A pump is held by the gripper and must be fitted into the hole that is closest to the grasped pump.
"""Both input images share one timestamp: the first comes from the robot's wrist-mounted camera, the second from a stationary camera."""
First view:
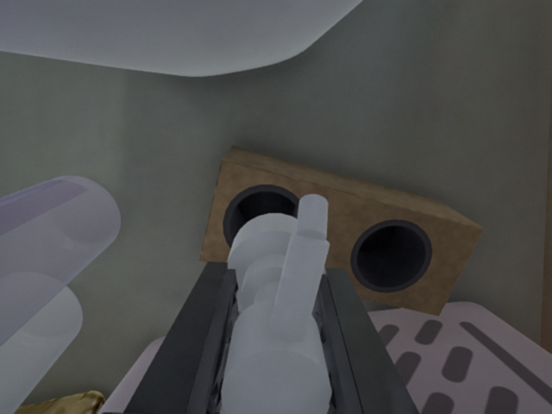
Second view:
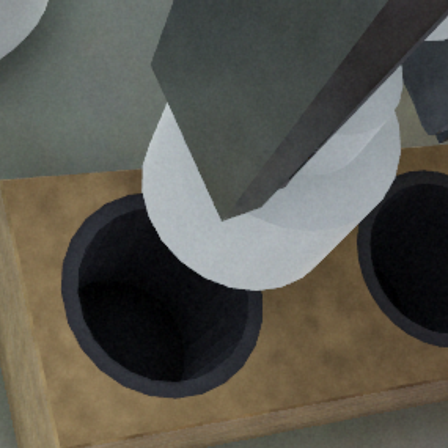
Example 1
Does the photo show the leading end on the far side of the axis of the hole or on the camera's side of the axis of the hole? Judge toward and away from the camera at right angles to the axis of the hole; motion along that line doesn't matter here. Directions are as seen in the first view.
Camera's side
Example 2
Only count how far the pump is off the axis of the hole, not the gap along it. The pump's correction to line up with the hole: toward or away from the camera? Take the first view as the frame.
Away
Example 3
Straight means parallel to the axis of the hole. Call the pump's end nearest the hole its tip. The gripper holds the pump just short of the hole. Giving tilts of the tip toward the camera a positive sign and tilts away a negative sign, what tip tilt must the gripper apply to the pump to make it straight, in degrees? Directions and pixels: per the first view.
+6°
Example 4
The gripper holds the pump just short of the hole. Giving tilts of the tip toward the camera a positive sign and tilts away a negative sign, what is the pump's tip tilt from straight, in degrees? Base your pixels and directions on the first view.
-6°
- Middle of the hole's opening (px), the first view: (265,226)
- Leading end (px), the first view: (274,254)
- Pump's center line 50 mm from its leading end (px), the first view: (280,384)
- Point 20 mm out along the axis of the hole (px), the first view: (265,251)
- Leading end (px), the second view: (241,195)
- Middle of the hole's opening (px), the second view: (165,293)
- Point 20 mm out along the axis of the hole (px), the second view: (212,239)
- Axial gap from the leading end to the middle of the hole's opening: 26.1 mm
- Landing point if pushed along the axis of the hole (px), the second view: (175,274)
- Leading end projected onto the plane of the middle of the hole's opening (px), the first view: (273,221)
